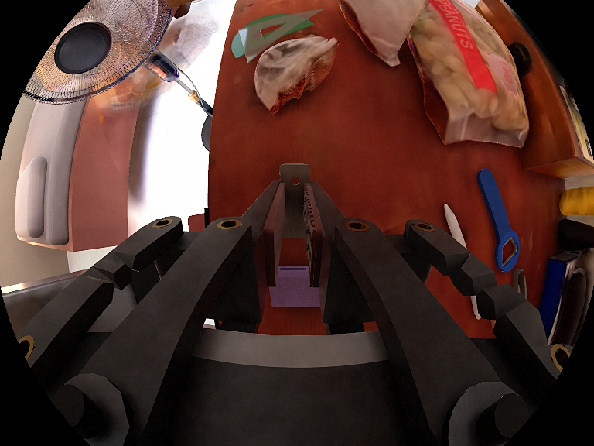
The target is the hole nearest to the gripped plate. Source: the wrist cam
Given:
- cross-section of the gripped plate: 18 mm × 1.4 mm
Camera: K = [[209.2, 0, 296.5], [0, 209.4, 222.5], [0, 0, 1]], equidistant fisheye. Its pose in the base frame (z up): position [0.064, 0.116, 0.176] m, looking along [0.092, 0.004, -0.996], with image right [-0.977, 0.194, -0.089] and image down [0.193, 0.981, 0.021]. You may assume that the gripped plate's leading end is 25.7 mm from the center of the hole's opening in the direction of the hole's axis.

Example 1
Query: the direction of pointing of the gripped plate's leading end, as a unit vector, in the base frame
[0.22, 0.91, -0.35]
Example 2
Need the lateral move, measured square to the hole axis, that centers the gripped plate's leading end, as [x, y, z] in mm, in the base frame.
[2.3, -1.2, -2.1]
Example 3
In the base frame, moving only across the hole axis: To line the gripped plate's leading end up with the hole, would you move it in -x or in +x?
+x
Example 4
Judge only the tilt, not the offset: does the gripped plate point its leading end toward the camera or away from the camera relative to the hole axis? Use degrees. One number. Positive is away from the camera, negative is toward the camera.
+1.0
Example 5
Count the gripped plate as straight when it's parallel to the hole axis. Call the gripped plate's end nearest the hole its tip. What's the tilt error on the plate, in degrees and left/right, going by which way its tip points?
3.4° left
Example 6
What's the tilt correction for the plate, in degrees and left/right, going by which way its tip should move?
3.4° right
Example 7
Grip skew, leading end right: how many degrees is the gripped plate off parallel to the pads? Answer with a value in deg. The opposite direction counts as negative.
+0.4
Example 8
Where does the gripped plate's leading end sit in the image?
(294, 238)
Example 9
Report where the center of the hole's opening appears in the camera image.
(293, 269)
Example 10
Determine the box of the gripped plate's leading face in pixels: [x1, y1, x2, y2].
[281, 237, 307, 238]
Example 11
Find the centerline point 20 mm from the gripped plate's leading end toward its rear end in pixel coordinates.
(294, 209)
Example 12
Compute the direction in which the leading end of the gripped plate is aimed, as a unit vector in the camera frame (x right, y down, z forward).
[-0.01, 0.93, 0.37]
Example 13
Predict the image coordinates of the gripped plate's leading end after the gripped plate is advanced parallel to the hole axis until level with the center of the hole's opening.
(296, 270)
